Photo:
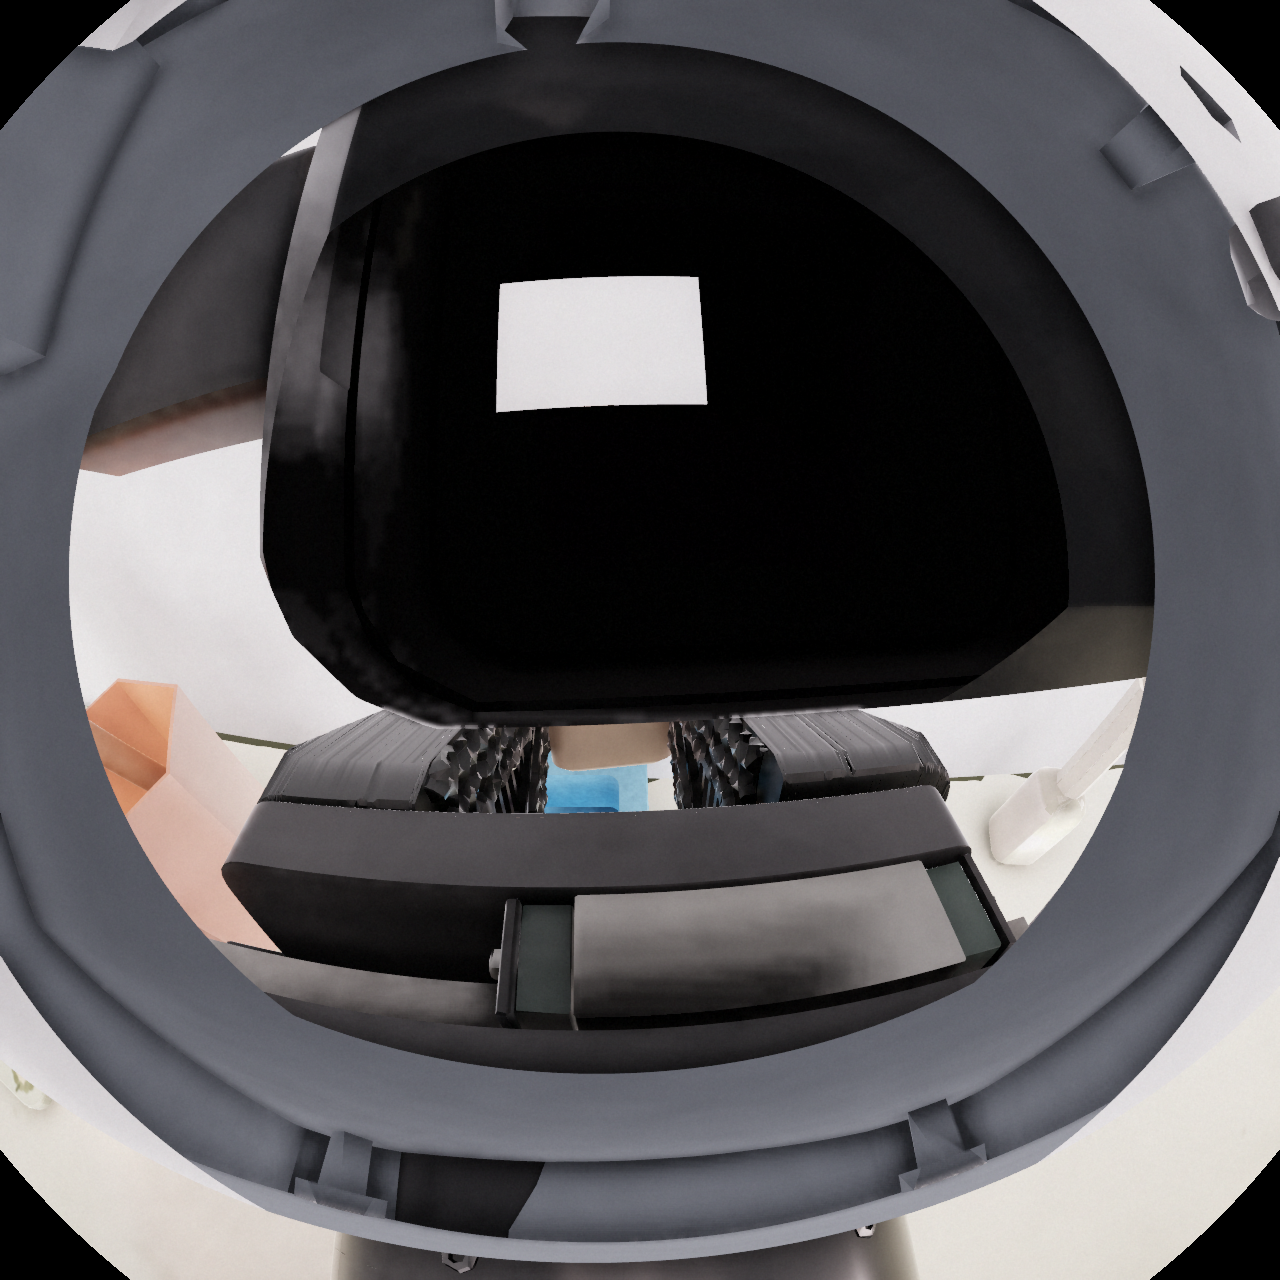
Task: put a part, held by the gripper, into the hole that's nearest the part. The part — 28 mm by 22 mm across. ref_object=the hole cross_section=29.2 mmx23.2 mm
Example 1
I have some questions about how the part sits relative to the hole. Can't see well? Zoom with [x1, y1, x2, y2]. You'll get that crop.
[440, 580, 770, 910]
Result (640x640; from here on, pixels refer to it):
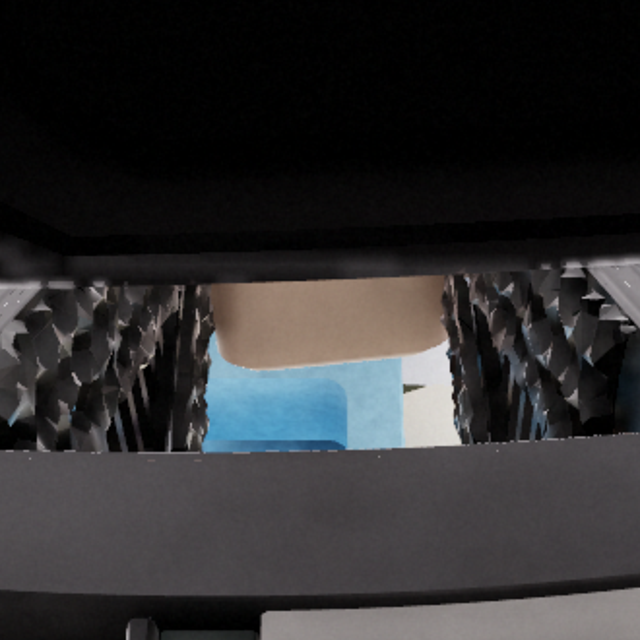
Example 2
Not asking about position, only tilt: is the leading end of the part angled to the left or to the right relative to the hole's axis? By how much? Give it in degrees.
2 deg left
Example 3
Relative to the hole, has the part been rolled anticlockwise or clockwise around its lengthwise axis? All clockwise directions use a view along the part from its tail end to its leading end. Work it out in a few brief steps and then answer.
Across its leading end, its midline runs from [225, 319] to [433, 299]
Matched to the hole, that would run from [225, 311] to [435, 307]
So it's rolled about 7° anticlockwise
Answer: anticlockwise
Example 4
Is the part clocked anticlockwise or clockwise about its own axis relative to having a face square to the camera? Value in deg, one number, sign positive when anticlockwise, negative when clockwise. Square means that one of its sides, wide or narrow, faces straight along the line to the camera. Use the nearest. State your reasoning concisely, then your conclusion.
Across its leading end, its midline runs from [225, 319] to [433, 299]
Square to the camera, that would run from [225, 315] to [434, 303]
So it's rolled about 3° anticlockwise
Answer: 3
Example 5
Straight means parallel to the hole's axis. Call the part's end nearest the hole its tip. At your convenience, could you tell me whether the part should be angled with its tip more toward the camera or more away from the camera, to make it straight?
Away
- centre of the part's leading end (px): [330, 310]
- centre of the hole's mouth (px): [247, 445]
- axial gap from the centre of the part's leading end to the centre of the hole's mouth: 30.7 mm
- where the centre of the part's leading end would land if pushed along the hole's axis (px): [339, 426]
